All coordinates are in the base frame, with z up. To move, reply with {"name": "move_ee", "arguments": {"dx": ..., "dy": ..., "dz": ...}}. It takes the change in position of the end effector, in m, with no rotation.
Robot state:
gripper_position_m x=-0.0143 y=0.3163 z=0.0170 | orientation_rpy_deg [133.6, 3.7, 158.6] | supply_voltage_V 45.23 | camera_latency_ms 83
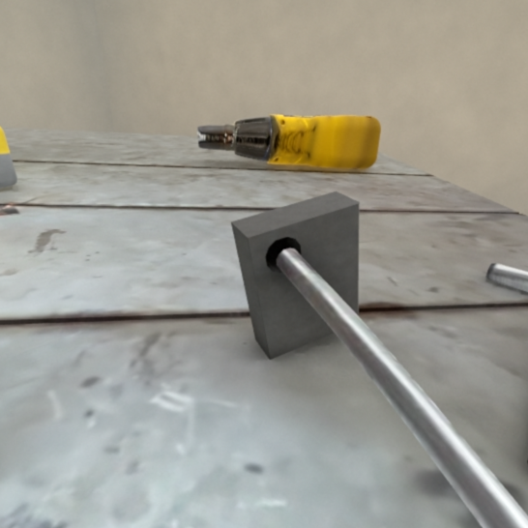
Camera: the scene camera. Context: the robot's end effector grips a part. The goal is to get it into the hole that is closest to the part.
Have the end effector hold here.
{"name": "move_ee", "arguments": {"dx": 0.0000, "dy": 0.0000, "dz": 0.0000}}
